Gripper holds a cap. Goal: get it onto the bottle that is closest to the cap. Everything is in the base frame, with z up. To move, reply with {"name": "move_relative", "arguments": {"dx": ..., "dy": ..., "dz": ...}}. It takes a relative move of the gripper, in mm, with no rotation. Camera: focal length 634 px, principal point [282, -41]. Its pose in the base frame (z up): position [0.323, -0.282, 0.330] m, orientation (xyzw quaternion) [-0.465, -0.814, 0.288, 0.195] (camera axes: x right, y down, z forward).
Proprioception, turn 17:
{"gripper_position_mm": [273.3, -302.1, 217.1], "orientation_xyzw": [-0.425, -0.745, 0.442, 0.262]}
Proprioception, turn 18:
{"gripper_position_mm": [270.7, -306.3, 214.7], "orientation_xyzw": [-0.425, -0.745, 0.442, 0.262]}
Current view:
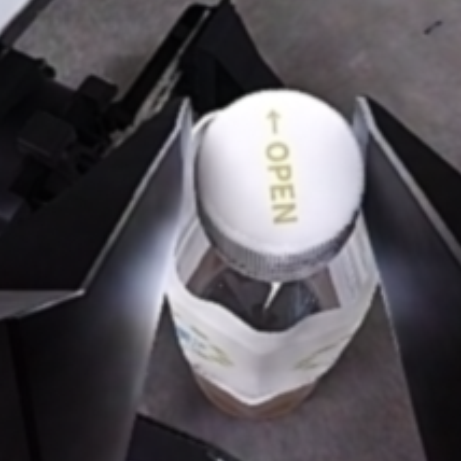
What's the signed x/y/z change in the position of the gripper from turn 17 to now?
[-2.6, -4.2, -2.4]
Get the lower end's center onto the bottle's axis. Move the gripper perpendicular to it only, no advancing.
{"name": "move_relative", "arguments": {"dx": -11.5, "dy": -4.9, "dz": 0.0}}
